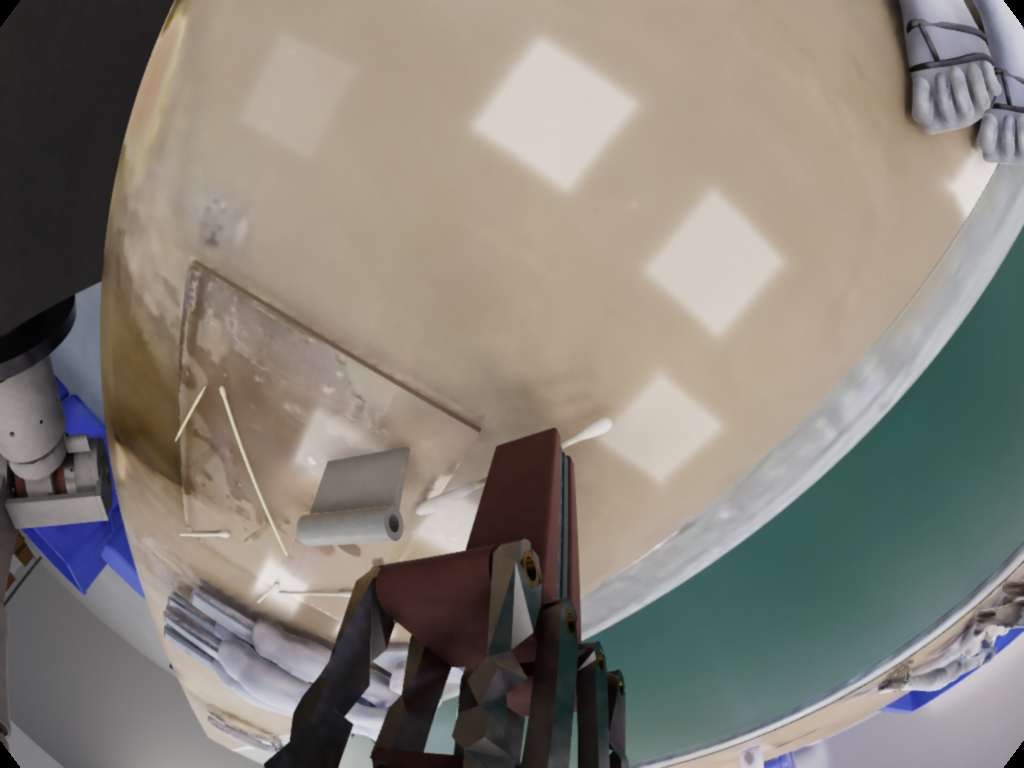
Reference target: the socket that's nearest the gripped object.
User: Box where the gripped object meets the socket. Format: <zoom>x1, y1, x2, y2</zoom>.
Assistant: <zoom>350, 460, 490, 600</zoom>
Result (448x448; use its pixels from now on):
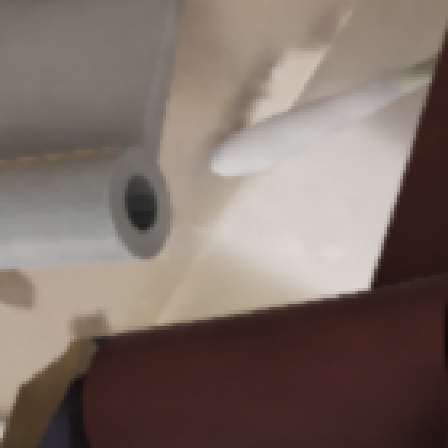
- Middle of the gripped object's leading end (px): (212, 166)
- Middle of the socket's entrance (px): (141, 203)
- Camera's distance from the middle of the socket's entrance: 15.1 cm
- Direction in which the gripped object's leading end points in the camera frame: [-0.90, 0.44, 0.04]
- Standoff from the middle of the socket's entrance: 8.6 mm
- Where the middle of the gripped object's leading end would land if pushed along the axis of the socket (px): (144, 174)
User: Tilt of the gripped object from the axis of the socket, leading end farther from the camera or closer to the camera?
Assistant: Closer
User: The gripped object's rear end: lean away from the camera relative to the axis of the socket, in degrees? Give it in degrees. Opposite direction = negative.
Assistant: 7
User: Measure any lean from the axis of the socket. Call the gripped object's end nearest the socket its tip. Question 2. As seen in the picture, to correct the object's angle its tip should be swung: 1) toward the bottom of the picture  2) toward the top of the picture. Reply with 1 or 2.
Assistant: 2
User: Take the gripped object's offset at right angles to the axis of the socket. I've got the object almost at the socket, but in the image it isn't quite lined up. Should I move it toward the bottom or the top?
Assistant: bottom
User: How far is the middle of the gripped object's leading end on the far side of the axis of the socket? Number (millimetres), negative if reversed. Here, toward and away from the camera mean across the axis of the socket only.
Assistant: 1.5
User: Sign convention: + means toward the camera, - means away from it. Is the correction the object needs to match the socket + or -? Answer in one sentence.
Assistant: The correction is +.
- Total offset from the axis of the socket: 3.4 mm
